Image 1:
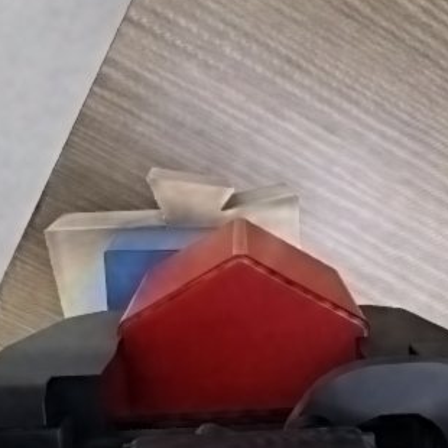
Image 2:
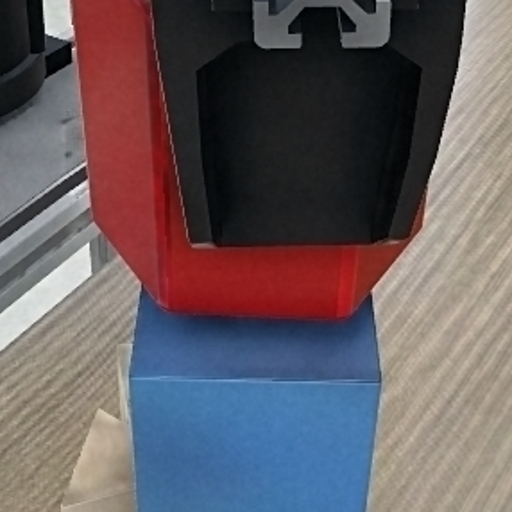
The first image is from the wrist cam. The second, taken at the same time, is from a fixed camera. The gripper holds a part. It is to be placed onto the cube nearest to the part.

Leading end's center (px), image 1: [241, 324]
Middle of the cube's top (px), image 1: [180, 321]
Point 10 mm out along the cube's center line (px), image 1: [179, 334]
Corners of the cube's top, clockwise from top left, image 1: [102, 249], [250, 247], [252, 386], [112, 392]
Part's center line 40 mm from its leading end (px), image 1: [243, 391]
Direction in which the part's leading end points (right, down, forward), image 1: [-0.07, -0.30, 0.95]
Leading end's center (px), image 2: [258, 224]
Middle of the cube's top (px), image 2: [257, 304]
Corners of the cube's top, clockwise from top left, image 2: [146, 235], [368, 242], [384, 384], [125, 378]
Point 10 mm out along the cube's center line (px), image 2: [259, 240]
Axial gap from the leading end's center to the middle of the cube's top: 3.9 mm
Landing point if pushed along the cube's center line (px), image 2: [257, 248]
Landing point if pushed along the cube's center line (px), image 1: [240, 319]

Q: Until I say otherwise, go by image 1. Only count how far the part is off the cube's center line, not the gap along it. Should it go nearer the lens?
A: Yes

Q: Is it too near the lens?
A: No

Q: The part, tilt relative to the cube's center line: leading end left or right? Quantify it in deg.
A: Right, 3 deg

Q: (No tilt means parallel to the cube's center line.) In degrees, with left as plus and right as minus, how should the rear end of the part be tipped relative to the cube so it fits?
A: -3°

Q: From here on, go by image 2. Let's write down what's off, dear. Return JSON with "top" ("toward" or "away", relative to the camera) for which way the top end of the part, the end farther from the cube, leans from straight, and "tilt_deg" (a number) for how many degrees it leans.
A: {"top": "toward", "tilt_deg": 3}

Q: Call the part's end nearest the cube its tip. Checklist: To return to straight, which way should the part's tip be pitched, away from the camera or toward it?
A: The tip should be pitched 3° toward the camera.
